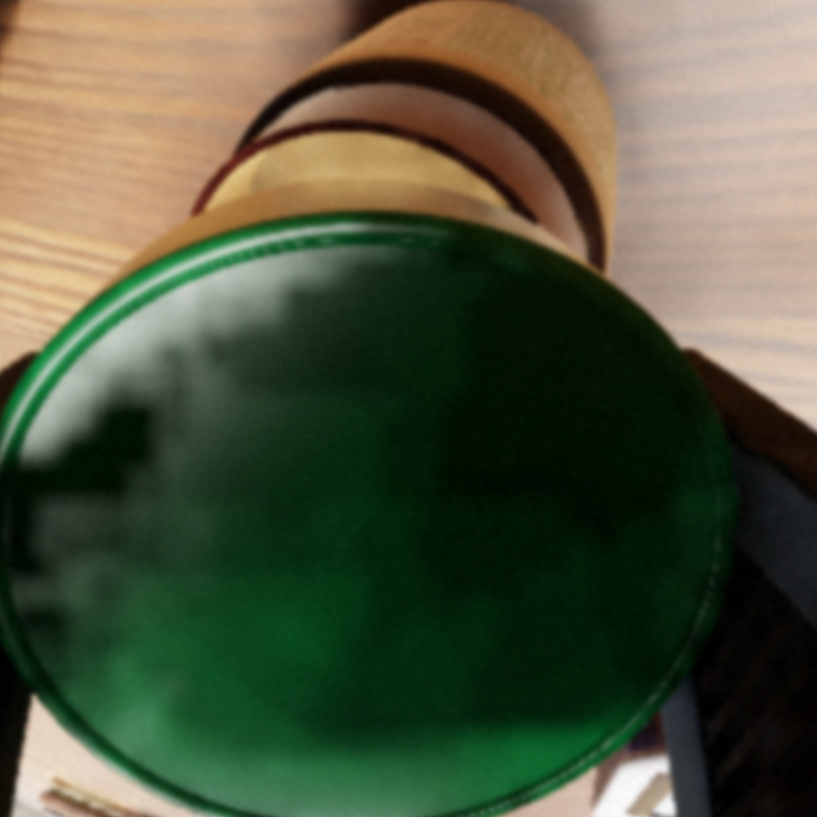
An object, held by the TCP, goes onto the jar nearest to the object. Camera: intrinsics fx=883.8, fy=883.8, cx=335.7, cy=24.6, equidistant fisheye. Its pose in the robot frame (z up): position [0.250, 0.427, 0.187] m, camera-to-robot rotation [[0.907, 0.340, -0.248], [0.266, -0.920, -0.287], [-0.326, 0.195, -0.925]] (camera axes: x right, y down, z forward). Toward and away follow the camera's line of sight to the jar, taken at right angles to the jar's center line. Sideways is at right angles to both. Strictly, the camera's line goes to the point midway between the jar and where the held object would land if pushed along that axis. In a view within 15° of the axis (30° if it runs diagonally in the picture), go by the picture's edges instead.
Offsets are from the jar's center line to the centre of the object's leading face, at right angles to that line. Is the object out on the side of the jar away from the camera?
No
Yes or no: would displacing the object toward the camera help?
No
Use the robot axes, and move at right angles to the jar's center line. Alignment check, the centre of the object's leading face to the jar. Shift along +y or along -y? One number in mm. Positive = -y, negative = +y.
+4
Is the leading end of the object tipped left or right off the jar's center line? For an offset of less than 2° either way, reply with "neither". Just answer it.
left
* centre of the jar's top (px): (364, 316)
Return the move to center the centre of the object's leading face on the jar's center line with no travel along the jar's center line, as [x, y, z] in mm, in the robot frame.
[-10.0, -4.1, 0.0]
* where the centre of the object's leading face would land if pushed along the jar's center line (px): (438, 320)
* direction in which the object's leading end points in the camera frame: [-0.01, 0.07, 1.00]
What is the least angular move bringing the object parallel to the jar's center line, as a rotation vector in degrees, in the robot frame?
[21, -14, 0]
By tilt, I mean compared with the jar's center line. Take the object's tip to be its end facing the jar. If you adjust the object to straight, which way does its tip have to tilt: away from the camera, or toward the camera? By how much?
Toward the camera, 22.4 degrees
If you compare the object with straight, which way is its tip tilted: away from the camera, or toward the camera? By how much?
Away from the camera, 22.4 degrees
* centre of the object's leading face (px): (355, 492)
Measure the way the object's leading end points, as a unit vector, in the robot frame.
[-0.23, -0.35, -0.91]
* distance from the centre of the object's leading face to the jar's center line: 11 mm
